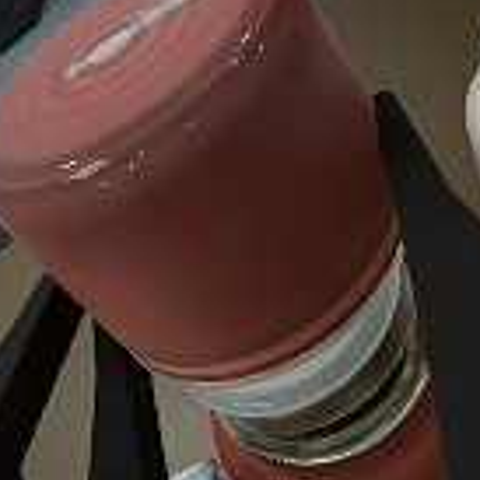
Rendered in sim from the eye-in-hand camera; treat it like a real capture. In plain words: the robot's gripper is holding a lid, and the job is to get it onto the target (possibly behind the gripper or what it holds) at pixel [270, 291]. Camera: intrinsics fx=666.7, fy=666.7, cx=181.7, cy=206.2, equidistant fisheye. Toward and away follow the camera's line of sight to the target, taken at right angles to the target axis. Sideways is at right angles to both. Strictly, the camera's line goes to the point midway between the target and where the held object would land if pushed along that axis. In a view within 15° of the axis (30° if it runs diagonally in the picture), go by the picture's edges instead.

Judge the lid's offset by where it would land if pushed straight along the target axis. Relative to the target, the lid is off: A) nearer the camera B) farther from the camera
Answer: B

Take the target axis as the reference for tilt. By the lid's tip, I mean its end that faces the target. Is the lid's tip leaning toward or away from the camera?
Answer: It's leaning toward the camera.

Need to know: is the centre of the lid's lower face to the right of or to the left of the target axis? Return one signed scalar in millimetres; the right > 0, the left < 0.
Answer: 3

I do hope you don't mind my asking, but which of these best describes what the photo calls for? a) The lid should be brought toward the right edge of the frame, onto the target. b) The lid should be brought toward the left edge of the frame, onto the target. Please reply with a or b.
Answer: b

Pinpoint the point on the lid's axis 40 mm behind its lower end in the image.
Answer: (142, 89)

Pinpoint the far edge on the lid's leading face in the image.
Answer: (194, 171)

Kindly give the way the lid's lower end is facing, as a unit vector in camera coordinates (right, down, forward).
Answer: [0.51, 0.64, 0.58]

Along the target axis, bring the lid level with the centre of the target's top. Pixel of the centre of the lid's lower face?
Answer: (271, 264)

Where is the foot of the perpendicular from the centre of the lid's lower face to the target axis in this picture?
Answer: (252, 268)

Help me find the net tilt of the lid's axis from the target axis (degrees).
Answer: 4°
